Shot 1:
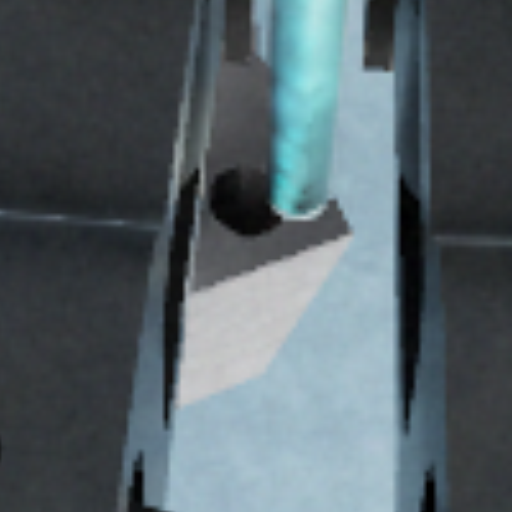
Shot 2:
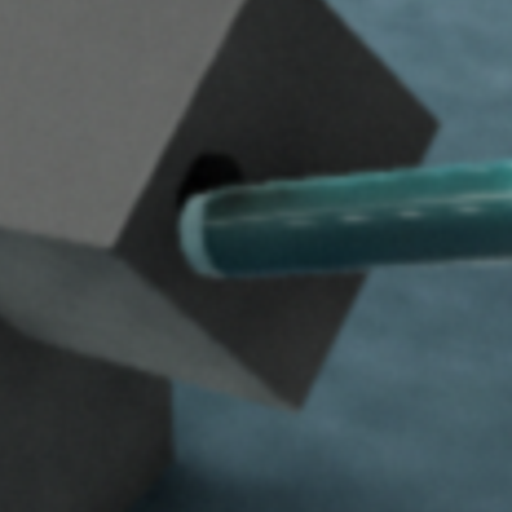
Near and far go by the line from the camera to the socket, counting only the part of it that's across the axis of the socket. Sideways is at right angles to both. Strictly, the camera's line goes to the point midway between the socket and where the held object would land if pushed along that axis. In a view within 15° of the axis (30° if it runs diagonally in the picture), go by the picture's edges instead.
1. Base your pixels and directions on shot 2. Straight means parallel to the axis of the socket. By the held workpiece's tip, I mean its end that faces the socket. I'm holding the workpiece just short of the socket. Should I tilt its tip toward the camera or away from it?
Away from the camera.
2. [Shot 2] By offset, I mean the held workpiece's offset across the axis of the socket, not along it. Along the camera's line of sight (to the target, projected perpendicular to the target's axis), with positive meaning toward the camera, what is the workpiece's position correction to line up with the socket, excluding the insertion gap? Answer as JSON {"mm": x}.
{"mm": -3.5}
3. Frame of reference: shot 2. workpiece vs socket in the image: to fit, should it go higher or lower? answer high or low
high
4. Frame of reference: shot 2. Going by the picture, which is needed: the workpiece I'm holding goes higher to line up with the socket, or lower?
higher
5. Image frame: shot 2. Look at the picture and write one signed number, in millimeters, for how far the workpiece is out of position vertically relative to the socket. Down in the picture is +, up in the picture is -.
+3.1 mm
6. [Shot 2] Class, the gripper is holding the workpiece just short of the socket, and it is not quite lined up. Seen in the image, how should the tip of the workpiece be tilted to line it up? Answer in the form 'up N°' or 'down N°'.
up 12°
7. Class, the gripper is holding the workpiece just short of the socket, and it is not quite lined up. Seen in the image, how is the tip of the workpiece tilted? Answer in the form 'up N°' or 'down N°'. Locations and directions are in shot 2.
down 12°
